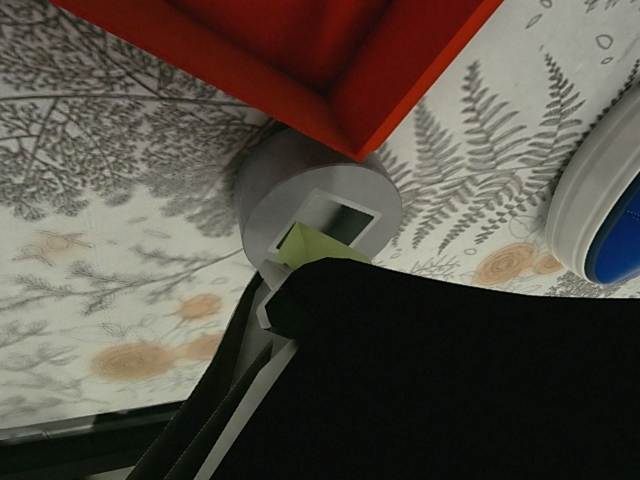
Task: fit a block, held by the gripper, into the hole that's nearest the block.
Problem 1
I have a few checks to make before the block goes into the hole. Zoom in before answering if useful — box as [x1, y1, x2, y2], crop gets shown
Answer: [180, 110, 450, 380]
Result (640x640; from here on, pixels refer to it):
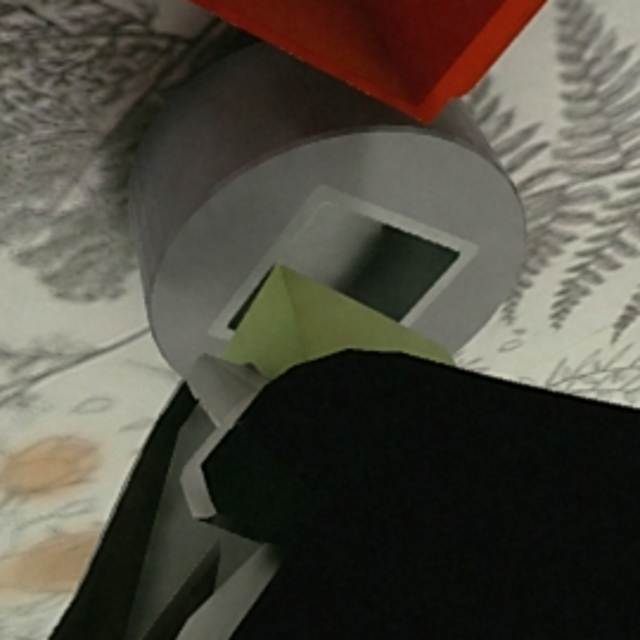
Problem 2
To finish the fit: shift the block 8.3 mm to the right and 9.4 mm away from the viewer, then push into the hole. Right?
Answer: No. Swing the block's back end 23° away from the viewer, pivoting on its leading end. Then make that move, and push it straight in.
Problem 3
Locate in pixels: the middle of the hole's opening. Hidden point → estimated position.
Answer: [344, 290]
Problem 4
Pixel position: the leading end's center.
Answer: [313, 385]
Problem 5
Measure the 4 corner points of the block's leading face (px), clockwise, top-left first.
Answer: [277, 259], [448, 345], [344, 496], [175, 426]
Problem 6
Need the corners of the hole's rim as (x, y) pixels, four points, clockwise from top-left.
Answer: [323, 199], [463, 252], [362, 364], [223, 328]
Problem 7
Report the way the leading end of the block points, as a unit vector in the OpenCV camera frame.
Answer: [-0.17, -0.41, 0.90]
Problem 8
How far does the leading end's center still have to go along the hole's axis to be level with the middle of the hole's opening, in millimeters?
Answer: 21.6 mm
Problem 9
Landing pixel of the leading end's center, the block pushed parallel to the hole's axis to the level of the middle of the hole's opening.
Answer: [275, 267]
